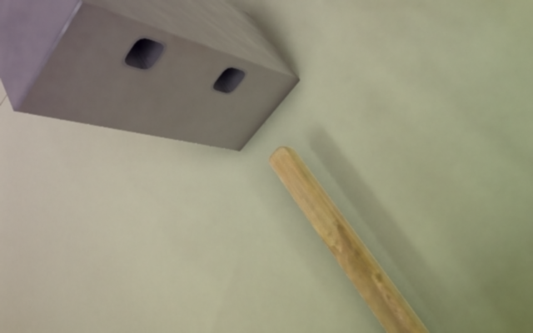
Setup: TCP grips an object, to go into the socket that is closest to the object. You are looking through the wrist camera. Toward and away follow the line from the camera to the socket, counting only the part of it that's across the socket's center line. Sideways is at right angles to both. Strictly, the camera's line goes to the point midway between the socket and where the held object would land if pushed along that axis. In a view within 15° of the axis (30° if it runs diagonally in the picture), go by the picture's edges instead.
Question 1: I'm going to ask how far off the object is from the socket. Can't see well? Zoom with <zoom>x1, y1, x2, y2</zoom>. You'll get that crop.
<zoom>130, 20, 370, 260</zoom>
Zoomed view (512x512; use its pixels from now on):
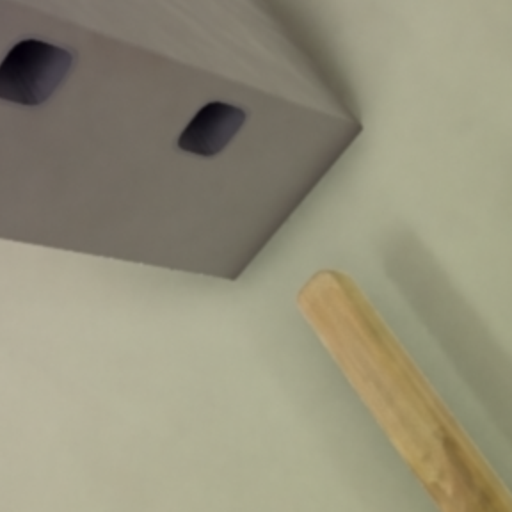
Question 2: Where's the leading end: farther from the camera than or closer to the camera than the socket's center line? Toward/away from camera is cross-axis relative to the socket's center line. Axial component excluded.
Farther
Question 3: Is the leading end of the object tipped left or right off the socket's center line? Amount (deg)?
1° left
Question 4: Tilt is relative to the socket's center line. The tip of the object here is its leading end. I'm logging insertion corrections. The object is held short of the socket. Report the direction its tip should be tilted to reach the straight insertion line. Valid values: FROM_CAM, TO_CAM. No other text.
FROM_CAM
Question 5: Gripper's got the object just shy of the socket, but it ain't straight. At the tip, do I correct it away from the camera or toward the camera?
Away
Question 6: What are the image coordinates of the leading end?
(318, 282)
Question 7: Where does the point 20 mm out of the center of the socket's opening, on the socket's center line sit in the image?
(279, 225)
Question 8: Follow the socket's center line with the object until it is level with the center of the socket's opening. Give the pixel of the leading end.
(230, 157)
